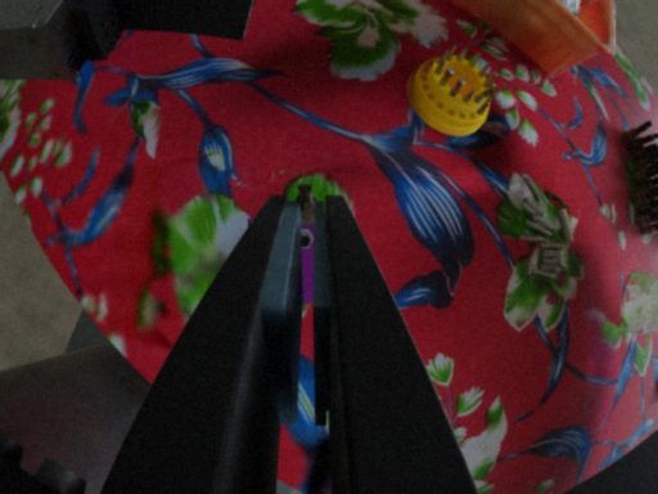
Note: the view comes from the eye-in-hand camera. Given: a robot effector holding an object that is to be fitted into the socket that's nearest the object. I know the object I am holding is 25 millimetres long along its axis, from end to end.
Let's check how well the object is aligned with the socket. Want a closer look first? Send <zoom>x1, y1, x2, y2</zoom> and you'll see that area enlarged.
<zoom>260, 150, 390, 280</zoom>
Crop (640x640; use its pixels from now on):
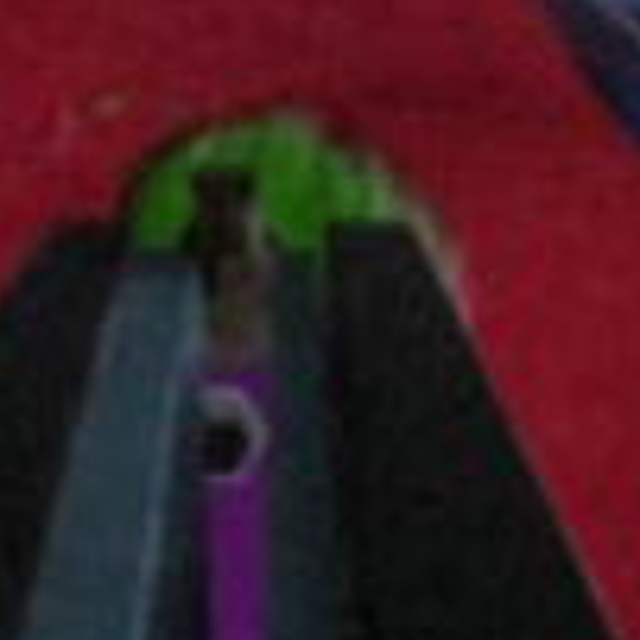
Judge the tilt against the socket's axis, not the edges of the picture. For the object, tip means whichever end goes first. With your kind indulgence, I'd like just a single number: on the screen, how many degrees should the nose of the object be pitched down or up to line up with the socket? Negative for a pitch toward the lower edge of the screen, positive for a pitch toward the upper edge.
+4.0°
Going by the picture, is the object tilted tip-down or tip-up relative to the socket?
tip-down
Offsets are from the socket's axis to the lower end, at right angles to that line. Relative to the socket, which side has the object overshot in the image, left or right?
Right
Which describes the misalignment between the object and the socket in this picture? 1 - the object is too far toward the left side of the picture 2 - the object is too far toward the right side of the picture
2
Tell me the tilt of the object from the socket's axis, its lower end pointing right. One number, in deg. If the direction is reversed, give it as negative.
0.5
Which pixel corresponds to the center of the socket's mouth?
(212, 434)
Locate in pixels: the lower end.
(238, 338)
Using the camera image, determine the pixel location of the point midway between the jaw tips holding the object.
(234, 511)
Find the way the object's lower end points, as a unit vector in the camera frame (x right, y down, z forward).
[-0.04, 0.17, 0.98]
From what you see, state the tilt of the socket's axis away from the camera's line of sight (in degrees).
7.7
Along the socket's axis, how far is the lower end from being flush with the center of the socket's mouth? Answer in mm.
Hard to tell from nearly end-on: about 31 to 44 mm. A side view would help.
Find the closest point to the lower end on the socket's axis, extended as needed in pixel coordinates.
(189, 355)
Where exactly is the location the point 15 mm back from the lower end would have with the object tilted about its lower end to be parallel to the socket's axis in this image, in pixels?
(232, 273)
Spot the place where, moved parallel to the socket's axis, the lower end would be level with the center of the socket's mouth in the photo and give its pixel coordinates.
(246, 422)
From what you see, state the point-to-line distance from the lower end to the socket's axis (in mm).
2.8
